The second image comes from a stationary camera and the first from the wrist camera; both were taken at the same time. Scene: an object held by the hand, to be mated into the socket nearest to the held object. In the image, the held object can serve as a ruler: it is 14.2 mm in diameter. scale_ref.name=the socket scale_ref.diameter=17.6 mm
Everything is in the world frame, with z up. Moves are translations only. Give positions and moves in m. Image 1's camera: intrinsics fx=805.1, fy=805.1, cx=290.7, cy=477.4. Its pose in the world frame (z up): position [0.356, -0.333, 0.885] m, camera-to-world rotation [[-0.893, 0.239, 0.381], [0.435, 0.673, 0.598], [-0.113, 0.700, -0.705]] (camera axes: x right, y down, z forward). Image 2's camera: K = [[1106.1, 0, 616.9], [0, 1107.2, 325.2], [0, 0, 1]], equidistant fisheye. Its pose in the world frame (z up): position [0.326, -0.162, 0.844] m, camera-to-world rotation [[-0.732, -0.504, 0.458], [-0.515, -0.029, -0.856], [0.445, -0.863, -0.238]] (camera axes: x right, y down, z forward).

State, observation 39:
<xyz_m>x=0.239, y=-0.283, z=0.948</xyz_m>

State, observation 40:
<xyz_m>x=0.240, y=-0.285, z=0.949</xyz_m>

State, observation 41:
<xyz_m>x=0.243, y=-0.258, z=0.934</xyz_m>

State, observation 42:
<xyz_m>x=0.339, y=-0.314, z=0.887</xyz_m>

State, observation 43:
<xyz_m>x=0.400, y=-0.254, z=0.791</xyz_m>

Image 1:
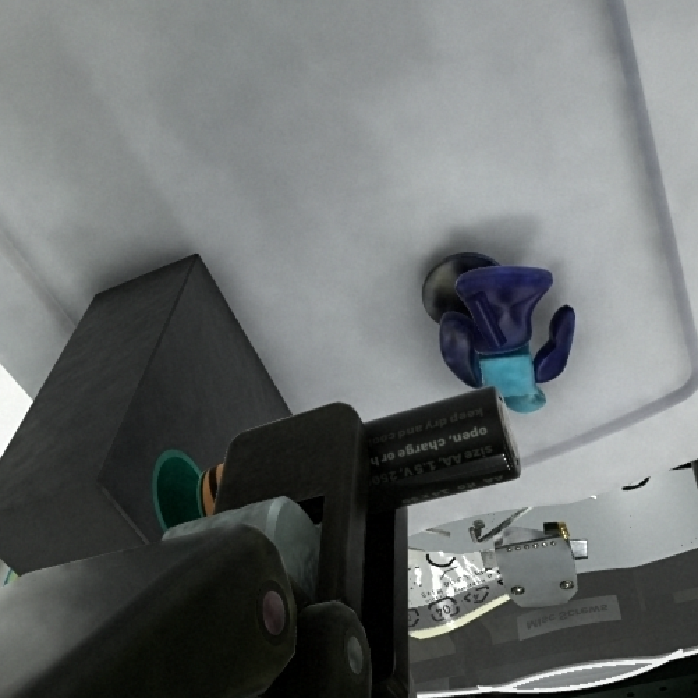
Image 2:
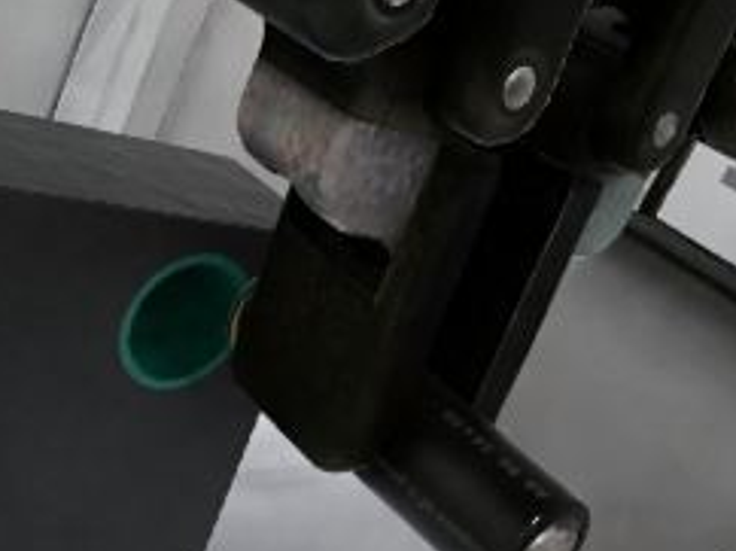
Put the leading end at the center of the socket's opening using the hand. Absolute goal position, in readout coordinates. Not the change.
x=0.409, y=-0.250, z=0.783
